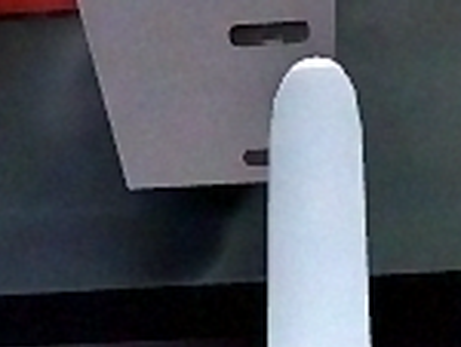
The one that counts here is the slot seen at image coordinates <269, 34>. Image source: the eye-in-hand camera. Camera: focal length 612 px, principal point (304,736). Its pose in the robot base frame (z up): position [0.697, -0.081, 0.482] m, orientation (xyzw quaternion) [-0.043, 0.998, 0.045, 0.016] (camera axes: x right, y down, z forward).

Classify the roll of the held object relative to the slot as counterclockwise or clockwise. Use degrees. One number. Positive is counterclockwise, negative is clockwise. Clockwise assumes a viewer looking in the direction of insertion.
1.4
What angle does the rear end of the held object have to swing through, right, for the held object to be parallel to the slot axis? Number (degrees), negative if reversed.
-0.6
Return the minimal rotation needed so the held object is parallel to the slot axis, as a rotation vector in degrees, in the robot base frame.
[4, 1, 0]
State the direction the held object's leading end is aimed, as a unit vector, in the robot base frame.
[0.10, -0.94, -0.33]
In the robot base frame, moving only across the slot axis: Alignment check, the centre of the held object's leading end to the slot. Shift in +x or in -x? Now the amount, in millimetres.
+x, 10.6 mm
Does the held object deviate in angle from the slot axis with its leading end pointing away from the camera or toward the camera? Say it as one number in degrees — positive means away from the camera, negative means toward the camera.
-4.1
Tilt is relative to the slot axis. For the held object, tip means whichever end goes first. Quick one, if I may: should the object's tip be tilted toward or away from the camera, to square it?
Away
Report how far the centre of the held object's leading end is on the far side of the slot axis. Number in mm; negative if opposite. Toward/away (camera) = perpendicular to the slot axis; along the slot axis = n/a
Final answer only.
-0.8
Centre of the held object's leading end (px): (314,64)
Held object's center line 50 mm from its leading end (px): (317,227)
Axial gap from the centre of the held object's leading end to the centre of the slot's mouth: 13.0 mm
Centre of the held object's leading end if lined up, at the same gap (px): (268,66)
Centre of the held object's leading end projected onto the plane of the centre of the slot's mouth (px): (313,31)
